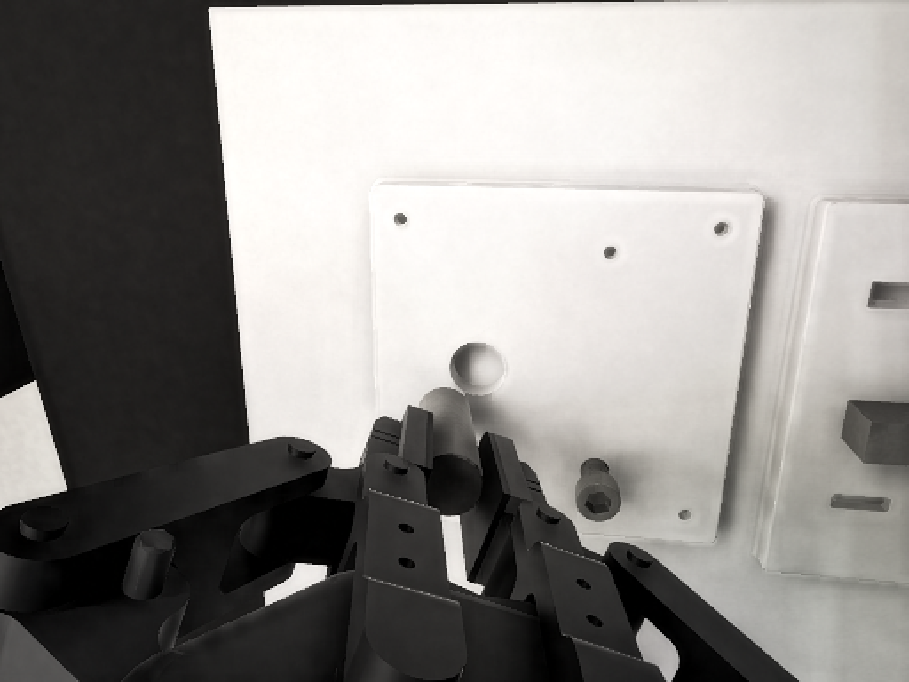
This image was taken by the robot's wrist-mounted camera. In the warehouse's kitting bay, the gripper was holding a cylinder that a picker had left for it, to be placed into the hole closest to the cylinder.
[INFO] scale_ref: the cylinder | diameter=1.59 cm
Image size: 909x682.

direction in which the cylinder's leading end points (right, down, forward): [-0.04, -0.25, 0.97]
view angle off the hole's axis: 21°
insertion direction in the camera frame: [0.14, -0.31, 0.94]
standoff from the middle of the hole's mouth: 9.6 mm
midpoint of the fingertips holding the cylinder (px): [446, 466]
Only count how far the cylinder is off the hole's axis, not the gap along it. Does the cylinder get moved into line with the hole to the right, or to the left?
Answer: right
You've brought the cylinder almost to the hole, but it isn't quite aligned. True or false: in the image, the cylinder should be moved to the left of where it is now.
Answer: False
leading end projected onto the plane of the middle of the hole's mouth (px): [448, 399]
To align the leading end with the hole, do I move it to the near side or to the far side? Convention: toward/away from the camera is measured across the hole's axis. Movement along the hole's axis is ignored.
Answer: near side
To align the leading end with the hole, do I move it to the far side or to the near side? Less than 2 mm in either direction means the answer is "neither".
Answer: near side
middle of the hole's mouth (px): [477, 369]
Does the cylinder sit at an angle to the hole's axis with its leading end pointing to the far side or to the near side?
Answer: far side
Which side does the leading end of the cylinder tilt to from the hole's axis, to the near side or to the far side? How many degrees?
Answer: 7° to the far side
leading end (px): [443, 411]
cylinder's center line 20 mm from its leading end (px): [445, 437]
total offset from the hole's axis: 14.0 mm
